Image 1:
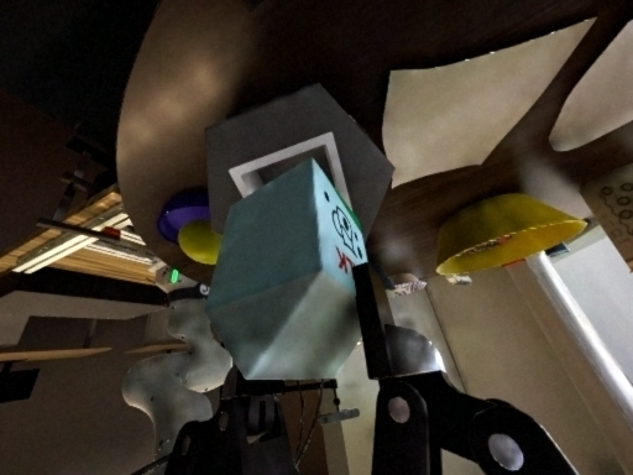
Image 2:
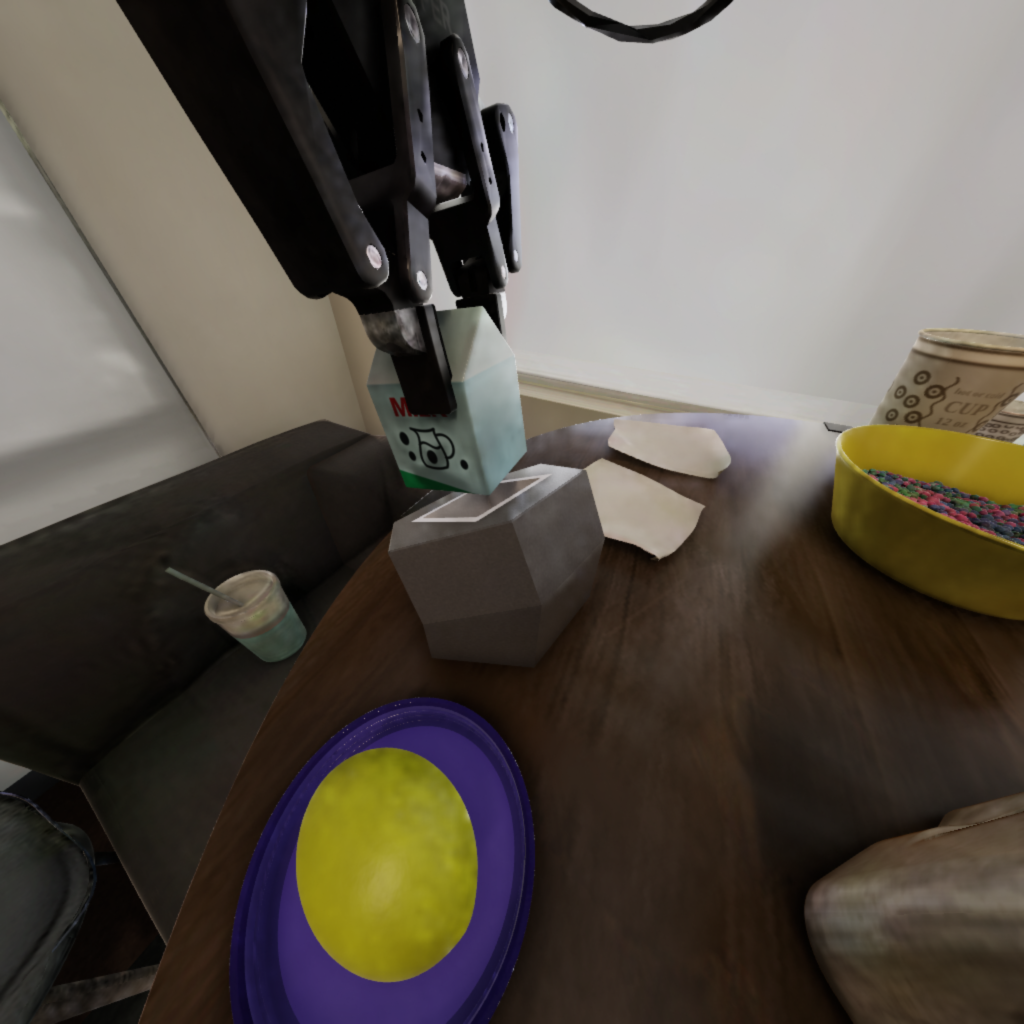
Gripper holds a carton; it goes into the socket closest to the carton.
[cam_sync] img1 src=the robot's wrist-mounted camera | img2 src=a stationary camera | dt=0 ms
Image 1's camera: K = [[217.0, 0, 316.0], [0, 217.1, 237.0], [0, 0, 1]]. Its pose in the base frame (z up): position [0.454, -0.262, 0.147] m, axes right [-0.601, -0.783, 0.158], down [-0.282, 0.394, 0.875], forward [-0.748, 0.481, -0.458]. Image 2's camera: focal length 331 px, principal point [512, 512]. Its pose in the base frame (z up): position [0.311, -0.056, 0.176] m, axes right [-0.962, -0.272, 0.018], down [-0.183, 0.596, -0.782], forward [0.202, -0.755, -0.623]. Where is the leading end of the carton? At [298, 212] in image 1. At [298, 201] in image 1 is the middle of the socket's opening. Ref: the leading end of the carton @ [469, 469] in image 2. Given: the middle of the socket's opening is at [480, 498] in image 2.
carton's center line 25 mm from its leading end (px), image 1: [299, 251]
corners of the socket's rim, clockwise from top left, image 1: [239, 175], [326, 143], [348, 222], [276, 245]
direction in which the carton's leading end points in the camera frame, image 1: [-0.06, -0.81, 0.59]
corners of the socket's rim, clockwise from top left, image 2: [420, 518], [482, 485], [541, 477], [477, 517]
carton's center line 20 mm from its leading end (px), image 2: [461, 435]
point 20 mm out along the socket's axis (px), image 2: [468, 465]
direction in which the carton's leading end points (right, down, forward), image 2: [0.15, 0.81, 0.57]
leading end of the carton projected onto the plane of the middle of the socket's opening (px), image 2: [480, 498]
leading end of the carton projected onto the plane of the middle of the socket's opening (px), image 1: [298, 199]

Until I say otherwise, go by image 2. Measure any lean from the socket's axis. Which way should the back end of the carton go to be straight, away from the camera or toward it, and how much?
Away from the camera, 19 degrees.

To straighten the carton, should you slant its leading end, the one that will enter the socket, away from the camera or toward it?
toward

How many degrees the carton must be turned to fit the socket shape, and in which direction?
15° clockwise

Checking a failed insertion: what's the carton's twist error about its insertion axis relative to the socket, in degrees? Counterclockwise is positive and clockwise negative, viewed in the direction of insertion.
15°

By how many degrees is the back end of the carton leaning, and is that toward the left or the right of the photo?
6°, toward the right.

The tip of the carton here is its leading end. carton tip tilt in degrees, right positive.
-6

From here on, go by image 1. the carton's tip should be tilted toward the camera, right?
no

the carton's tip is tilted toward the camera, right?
yes
